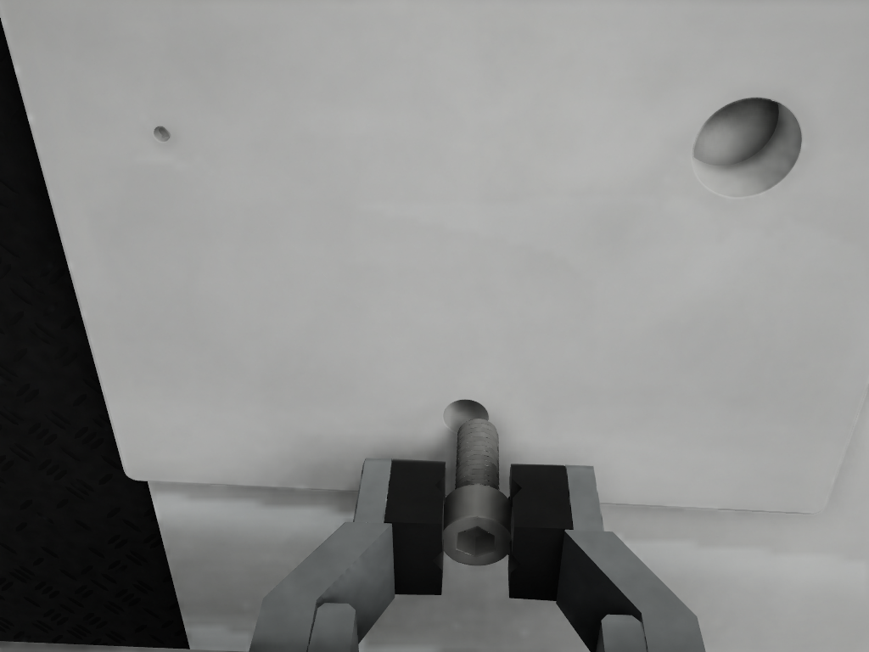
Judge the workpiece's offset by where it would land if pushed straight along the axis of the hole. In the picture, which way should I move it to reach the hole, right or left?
left
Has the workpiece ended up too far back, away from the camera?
Yes
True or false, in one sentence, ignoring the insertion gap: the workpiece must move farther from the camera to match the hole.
False, it must not move farther from the camera.
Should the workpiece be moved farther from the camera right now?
No
